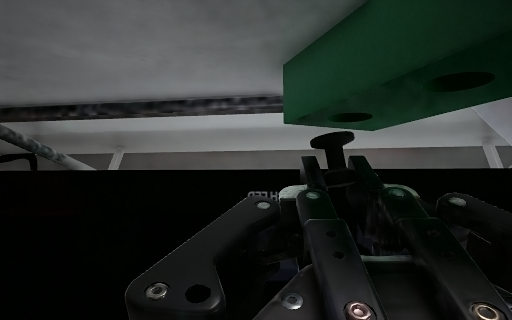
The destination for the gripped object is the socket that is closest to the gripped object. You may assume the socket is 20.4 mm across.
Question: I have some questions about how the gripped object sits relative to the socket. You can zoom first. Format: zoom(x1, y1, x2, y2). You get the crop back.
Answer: zoom(270, 80, 410, 220)
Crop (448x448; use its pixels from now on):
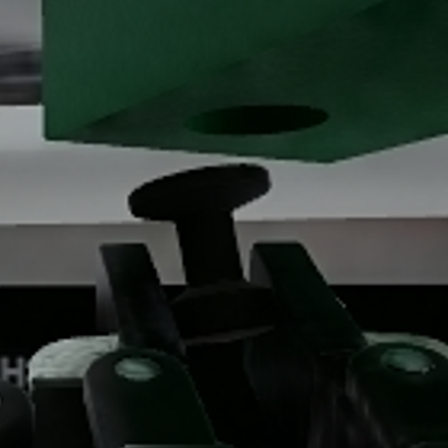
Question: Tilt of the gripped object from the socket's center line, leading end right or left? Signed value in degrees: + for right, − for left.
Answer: -9
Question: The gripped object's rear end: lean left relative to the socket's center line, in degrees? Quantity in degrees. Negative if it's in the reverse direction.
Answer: -9
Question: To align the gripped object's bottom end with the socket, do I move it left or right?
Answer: right
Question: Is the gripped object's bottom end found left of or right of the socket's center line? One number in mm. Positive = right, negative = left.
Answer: -8.3
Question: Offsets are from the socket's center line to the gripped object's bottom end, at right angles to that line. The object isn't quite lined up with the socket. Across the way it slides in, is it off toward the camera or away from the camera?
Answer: toward
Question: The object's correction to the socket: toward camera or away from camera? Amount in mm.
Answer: Away from camera, 4.8 mm.
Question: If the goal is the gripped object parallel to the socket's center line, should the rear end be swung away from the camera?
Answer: yes
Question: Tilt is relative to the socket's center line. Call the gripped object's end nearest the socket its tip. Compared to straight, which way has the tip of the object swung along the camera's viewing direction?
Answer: Away from the camera
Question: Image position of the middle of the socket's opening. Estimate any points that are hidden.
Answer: [254, 121]
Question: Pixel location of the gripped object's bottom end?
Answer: [196, 181]
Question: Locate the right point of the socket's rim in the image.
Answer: [329, 117]
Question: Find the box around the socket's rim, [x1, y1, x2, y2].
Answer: [183, 104, 328, 135]
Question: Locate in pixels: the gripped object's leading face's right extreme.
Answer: [268, 168]
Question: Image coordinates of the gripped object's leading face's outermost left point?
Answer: [126, 195]
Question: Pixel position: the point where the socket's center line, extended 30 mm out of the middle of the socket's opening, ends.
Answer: [260, 328]
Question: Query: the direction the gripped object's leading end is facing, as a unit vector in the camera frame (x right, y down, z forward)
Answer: [-0.14, -0.97, 0.17]
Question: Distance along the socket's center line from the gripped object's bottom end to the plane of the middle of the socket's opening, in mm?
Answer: 9.3 mm
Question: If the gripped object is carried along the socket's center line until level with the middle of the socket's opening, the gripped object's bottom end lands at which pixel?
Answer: [195, 117]
